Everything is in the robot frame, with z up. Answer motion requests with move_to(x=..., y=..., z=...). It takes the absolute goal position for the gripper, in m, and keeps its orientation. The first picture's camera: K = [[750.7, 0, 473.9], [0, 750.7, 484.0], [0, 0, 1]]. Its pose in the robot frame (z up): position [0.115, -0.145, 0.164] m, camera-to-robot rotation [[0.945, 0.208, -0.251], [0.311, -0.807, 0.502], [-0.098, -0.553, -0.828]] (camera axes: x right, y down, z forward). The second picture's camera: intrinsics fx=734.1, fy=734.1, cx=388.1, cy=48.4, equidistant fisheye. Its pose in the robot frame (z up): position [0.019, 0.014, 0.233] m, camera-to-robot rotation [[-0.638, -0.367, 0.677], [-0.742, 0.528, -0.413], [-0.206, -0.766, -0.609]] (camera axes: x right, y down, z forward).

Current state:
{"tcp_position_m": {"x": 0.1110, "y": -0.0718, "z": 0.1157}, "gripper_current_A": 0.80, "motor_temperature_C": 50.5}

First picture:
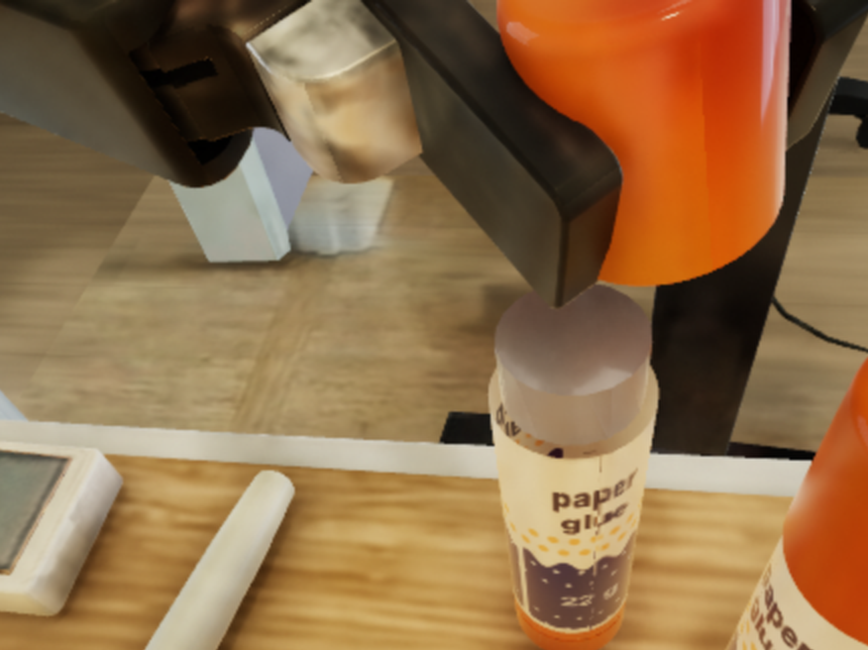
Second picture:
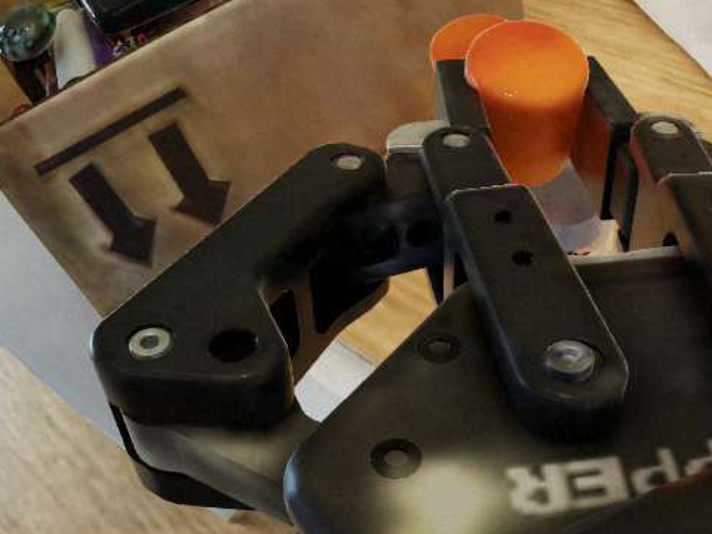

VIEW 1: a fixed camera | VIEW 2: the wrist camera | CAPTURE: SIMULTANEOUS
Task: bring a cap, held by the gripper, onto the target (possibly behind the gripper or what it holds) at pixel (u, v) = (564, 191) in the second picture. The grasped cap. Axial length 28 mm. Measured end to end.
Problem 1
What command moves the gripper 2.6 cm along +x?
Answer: move_to(x=0.1370, y=-0.0718, z=0.1157)
